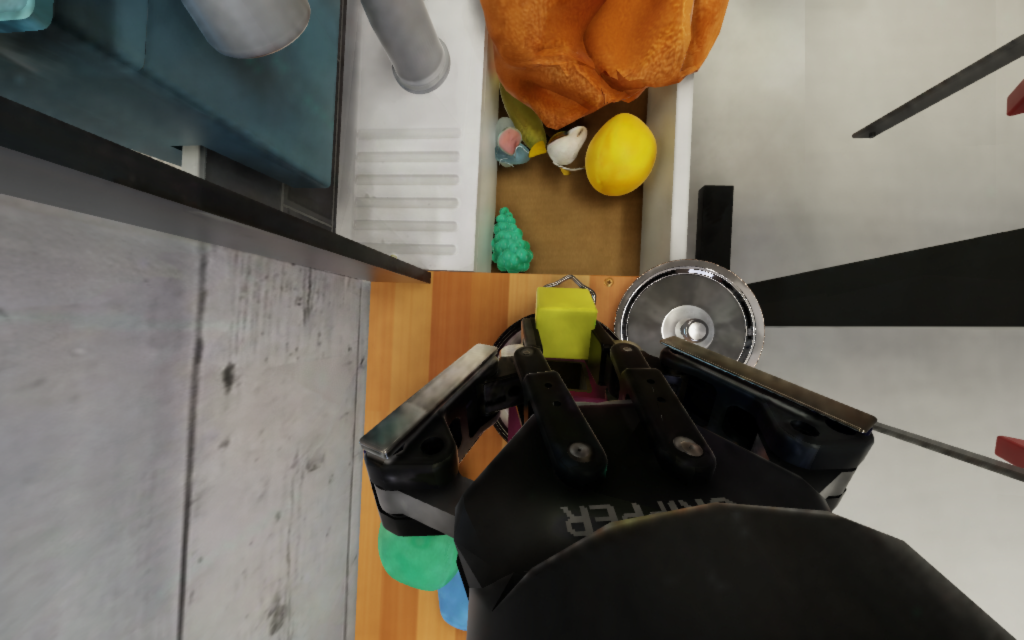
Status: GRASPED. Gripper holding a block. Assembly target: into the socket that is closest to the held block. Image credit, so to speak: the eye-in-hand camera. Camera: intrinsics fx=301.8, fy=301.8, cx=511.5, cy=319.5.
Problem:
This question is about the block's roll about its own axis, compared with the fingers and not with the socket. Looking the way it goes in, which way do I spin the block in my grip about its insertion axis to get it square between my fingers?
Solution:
Counterclockwise
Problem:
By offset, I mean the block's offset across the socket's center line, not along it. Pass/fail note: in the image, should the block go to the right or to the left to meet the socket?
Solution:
To the left
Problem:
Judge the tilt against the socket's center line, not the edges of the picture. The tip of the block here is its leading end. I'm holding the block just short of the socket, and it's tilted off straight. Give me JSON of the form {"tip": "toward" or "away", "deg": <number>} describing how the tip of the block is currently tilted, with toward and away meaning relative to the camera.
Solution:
{"tip": "away", "deg": 10}
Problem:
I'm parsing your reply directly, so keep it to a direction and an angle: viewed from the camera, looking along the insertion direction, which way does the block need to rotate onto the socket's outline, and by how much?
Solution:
clockwise 3°
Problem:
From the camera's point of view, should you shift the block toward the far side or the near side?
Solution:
The near side
